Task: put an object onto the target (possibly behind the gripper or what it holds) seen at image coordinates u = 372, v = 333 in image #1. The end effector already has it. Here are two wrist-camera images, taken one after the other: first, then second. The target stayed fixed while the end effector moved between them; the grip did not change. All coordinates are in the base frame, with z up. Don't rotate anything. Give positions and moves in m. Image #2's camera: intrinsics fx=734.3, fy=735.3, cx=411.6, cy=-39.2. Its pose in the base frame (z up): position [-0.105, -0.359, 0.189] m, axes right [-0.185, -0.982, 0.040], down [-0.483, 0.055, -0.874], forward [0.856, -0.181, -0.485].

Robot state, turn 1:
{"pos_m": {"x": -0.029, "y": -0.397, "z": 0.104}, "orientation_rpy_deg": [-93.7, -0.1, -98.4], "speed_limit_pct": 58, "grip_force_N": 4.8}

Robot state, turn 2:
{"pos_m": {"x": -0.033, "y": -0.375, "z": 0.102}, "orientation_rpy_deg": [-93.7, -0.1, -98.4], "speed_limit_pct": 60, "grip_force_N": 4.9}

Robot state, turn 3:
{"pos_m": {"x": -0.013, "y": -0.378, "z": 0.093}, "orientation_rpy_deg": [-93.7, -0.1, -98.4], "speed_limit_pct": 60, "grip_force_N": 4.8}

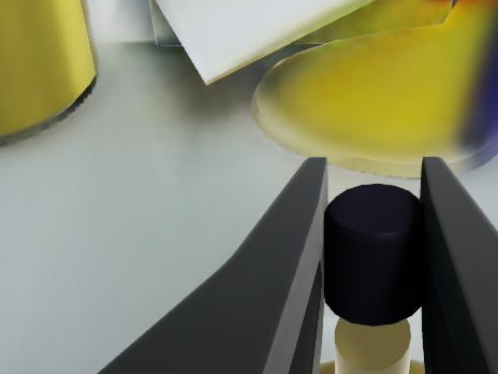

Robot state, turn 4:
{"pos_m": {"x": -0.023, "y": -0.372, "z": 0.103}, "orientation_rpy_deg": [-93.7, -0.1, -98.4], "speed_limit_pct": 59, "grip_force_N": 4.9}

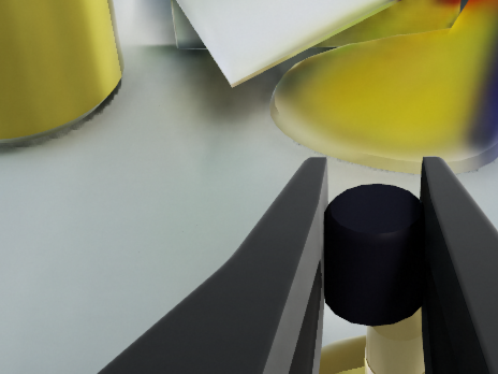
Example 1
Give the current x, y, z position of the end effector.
{"x": -0.023, "y": -0.372, "z": 0.103}
